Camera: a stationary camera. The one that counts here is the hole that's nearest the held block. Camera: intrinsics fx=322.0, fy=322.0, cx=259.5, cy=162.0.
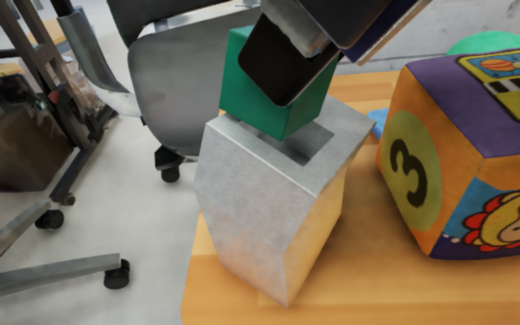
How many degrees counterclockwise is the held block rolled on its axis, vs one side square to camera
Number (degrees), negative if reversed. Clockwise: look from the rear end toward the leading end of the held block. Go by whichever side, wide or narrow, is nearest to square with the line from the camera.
-28
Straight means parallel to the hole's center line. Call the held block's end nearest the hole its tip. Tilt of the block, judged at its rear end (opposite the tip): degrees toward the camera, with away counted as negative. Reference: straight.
-3°
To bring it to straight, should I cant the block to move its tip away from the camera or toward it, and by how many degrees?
Tip away from the camera, 3°
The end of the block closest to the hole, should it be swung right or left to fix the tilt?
It should be swung left.
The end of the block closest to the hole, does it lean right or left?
It leans right.
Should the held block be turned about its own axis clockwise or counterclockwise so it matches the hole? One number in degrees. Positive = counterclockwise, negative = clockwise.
3
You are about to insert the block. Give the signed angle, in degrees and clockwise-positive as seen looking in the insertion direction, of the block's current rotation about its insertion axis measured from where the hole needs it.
+3°
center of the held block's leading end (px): (270, 112)
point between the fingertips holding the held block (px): (293, 65)
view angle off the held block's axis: 62 degrees
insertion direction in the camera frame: [-0.27, 0.72, 0.64]
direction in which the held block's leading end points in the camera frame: [-0.19, 0.78, 0.60]
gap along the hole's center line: 3.8 mm
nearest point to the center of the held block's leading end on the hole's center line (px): (291, 121)
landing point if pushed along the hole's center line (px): (267, 120)
